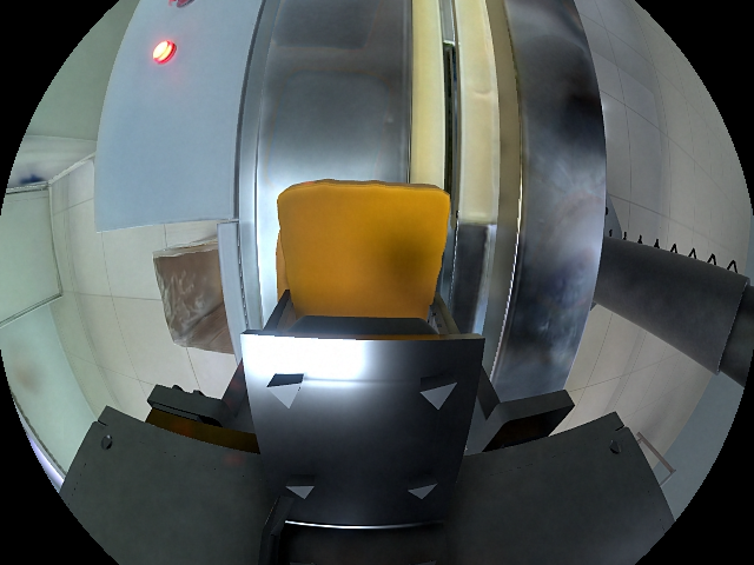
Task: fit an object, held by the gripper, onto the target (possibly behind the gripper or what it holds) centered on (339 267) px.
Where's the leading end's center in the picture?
(361, 266)
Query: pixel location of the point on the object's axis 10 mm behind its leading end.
(361, 276)
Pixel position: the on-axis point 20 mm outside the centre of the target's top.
(335, 276)
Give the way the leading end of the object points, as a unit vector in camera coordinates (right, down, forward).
[-0.04, -0.51, 0.86]
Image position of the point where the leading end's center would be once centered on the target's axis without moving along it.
(334, 276)
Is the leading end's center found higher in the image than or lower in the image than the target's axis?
Higher
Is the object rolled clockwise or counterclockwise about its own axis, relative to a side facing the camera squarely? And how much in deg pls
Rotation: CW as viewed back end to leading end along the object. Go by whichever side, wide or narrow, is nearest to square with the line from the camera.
0°
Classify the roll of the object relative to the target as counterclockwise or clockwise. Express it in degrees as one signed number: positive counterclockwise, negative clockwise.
1
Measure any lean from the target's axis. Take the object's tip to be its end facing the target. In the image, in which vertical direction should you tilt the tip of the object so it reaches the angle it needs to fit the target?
Down
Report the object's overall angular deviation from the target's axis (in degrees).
15
